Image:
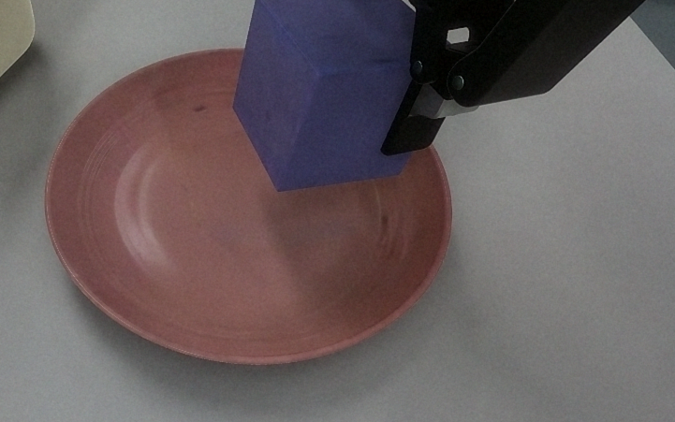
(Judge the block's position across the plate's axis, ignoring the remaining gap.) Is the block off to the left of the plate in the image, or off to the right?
It's off to the right.
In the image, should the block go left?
Yes
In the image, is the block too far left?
No
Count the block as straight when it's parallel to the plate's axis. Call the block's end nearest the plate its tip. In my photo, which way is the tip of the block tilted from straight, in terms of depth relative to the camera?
Toward the camera
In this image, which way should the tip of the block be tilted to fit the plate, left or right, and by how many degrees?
Right, 5 degrees
